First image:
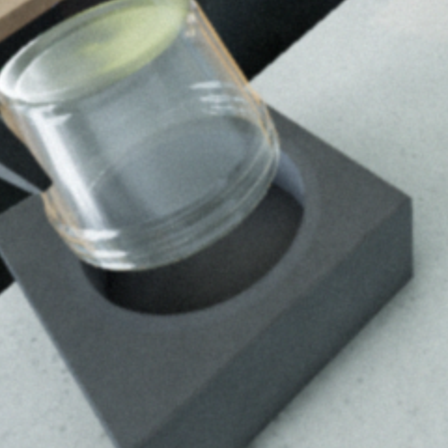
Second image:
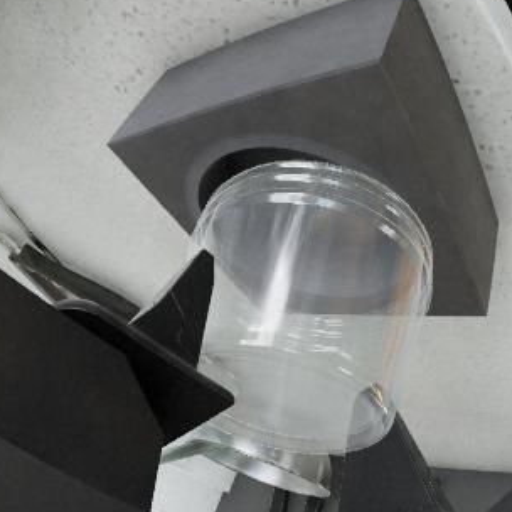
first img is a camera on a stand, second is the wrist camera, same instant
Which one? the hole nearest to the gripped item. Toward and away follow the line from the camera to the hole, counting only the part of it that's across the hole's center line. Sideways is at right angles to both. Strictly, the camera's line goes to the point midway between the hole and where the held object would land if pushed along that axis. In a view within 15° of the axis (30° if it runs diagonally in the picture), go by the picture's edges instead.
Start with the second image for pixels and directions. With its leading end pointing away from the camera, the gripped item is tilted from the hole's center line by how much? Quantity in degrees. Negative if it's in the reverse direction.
9
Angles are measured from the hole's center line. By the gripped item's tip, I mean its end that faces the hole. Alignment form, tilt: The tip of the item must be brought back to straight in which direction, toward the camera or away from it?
The tip must be brought back 9° toward the camera.
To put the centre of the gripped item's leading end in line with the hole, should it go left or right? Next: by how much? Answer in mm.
Left, 7.2 mm
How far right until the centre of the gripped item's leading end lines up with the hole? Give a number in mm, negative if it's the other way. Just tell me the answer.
-7.2
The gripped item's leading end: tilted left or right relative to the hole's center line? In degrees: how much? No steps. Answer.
Left, 5°
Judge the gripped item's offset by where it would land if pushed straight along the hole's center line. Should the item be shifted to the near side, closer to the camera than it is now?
No
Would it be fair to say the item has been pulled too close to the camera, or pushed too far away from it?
pulled
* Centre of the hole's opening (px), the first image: [192, 209]
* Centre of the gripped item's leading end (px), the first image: [176, 181]
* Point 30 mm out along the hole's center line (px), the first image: [170, 153]
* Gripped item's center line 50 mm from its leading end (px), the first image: [114, 73]
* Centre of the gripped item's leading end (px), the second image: [315, 250]
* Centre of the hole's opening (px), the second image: [301, 233]
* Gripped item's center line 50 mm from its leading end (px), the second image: [284, 372]
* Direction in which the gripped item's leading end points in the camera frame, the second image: [0.23, -0.75, 0.62]
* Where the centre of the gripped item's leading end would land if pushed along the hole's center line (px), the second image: [322, 233]
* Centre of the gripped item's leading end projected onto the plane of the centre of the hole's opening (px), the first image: [182, 196]
